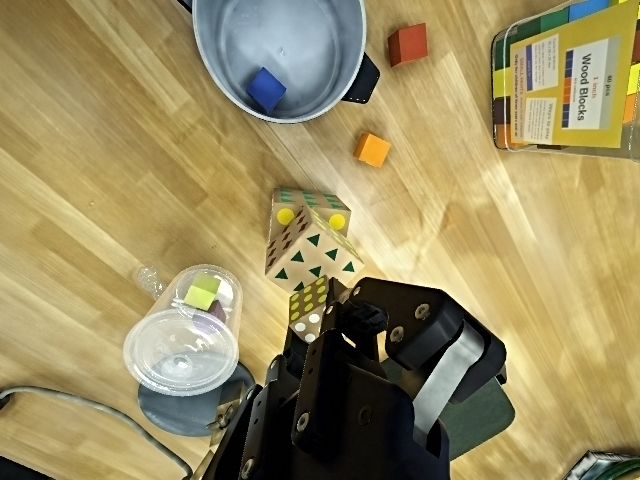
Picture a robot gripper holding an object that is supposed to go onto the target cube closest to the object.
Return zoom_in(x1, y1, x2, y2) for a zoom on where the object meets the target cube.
zoom_in(210, 200, 380, 370)
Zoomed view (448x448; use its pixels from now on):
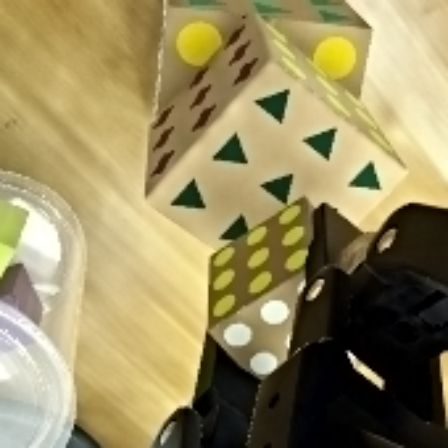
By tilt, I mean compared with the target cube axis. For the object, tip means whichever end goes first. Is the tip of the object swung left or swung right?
It's swung right.
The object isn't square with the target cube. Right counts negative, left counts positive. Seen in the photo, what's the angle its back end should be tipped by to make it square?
-4°
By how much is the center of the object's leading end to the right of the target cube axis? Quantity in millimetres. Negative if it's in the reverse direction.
-3.2
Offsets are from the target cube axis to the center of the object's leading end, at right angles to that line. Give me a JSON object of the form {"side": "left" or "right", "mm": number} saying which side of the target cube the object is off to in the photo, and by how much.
{"side": "left", "mm": 3.2}
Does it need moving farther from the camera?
No.
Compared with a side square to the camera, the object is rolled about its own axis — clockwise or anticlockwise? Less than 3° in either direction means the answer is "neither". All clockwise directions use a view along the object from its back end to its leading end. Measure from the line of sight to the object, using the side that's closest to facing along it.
anticlockwise
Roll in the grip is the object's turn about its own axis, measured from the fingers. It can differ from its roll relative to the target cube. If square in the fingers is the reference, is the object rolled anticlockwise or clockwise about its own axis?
clockwise
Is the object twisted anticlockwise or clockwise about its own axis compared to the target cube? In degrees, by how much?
clockwise, 13°
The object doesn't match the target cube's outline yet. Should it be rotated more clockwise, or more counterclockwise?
It should be rotated more counterclockwise.
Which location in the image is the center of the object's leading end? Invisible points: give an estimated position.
(289, 265)
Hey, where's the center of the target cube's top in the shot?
(279, 187)
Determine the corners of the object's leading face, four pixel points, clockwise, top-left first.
(208, 255), (304, 194), (367, 274), (274, 331)
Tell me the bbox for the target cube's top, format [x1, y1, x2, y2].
[141, 57, 411, 301]
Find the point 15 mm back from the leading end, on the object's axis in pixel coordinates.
(294, 301)
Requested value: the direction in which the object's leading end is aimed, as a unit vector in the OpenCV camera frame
[-0.08, -0.37, 0.93]
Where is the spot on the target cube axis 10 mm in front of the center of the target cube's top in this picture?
(284, 204)
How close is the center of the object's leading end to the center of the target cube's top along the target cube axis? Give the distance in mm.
21.7 mm
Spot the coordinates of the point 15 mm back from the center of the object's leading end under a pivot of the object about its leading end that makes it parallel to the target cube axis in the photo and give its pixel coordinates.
(298, 300)
